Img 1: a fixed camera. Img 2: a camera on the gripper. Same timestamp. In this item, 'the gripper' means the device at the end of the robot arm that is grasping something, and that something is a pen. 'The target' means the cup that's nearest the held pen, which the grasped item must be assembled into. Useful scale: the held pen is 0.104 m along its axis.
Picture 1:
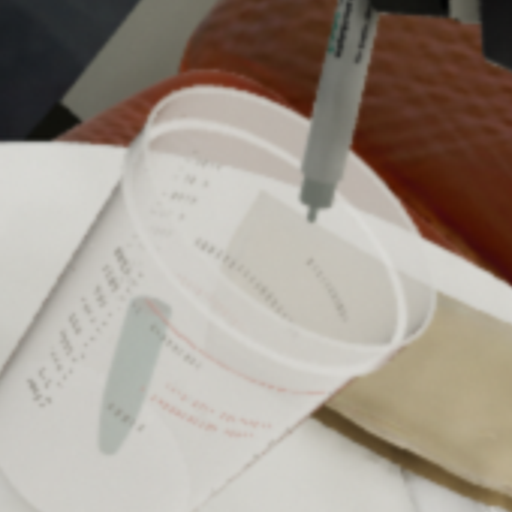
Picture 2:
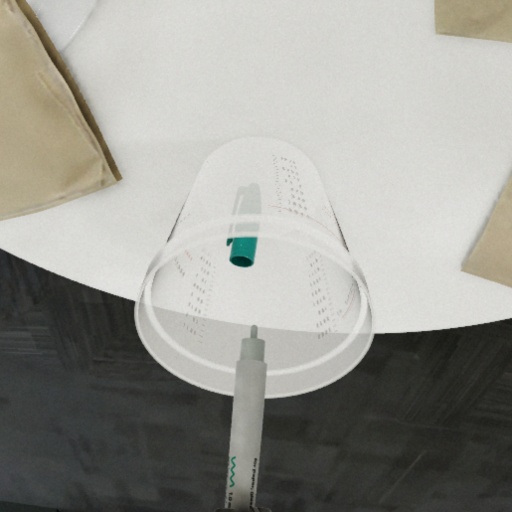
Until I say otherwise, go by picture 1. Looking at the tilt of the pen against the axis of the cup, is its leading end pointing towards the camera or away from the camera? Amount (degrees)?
Towards, 1°

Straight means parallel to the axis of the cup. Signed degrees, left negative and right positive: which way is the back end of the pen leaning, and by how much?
-25°

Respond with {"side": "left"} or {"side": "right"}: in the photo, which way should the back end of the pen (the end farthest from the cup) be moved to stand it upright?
{"side": "right"}
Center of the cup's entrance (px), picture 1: [297, 213]
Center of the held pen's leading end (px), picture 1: [310, 222]
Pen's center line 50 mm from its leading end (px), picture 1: [347, 56]
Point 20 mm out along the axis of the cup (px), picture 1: [340, 165]
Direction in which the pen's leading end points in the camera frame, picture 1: [-0.27, 0.87, 0.42]
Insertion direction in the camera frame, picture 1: [-0.65, 0.64, 0.41]
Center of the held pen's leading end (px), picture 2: [254, 324]
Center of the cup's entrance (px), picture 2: [254, 331]
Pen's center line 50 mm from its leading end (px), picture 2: [244, 454]
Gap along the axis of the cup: 0.4 mm
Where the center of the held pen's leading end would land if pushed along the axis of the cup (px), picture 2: [254, 323]
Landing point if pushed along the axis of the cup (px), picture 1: [309, 223]

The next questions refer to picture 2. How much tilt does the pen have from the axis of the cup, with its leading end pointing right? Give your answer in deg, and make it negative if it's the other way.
1

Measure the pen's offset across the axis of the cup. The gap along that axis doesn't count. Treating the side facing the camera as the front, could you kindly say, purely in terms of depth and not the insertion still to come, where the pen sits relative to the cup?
In front of it

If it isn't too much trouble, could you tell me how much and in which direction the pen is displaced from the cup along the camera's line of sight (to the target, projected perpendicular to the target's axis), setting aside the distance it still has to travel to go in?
4.2 mm toward the camera
